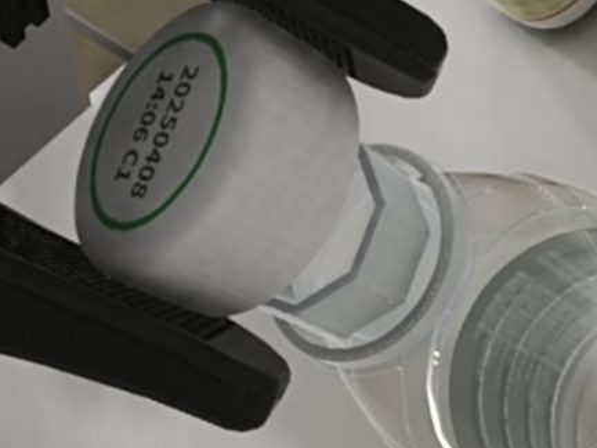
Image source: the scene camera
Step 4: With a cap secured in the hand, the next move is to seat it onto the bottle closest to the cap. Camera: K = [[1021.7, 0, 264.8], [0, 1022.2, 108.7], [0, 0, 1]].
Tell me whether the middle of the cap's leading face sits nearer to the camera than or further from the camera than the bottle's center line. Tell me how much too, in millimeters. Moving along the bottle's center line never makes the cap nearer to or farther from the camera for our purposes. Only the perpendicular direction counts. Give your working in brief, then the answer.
Leading end at (256, 180), bottle at (297, 218)
Gap along the axis ≈ 19.4 mm
Pushed straight on, it lands at (356, 236)
Its miss has a component of 60.1 px nearer to the camera
Scale that way ≈ 5.96 px/mm
Offset = 60.1 / 5.96 = 10.1 mm
Answer: nearer, 10.1 mm

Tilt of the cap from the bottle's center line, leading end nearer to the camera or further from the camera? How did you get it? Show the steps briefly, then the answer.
Leading end at (256, 180)
10 mm back along its center line: (186, 144)
If it were straight, that would be at (195, 146)
The difference has a component of 9.3 px further from the camera
At about 6.15 px/mm, that's 9.3 / 6.15 = 1.5 mm
Its tail end leans asin(1.5 / 10) = 9° that way, so its leading end points nearer to the camera
Answer: nearer
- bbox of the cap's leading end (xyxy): [166, 53, 362, 319]
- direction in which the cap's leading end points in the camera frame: [0.72, 0.41, 0.55]
